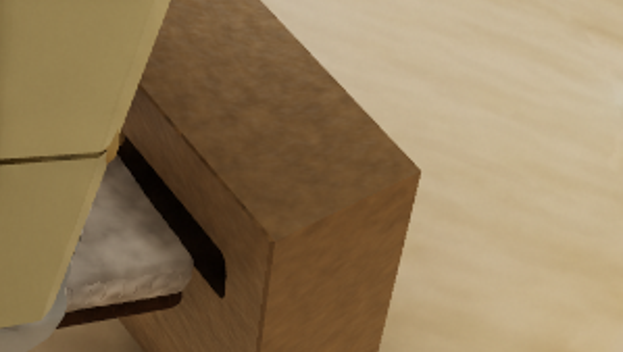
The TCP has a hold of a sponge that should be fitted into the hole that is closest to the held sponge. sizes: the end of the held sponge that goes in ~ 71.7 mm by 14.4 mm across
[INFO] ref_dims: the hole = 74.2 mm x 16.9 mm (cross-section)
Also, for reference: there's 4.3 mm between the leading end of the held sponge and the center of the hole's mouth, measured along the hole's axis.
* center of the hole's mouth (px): (139, 175)
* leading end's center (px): (122, 183)
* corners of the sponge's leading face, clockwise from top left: (65, 72), (204, 261), (184, 303), (49, 113)
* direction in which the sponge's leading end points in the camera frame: [0.59, -0.06, 0.80]
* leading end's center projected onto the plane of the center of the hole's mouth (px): (139, 176)
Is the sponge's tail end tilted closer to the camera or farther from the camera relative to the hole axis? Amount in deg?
14° closer
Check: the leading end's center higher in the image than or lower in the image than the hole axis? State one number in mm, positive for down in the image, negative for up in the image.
0.3
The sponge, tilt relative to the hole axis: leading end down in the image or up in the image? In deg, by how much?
15° down
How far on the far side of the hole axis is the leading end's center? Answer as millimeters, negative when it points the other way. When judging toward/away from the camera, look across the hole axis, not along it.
-0.1
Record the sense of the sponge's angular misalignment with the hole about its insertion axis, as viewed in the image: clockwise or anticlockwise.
anticlockwise
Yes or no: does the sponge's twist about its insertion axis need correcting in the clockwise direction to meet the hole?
Yes
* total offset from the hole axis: 0.3 mm
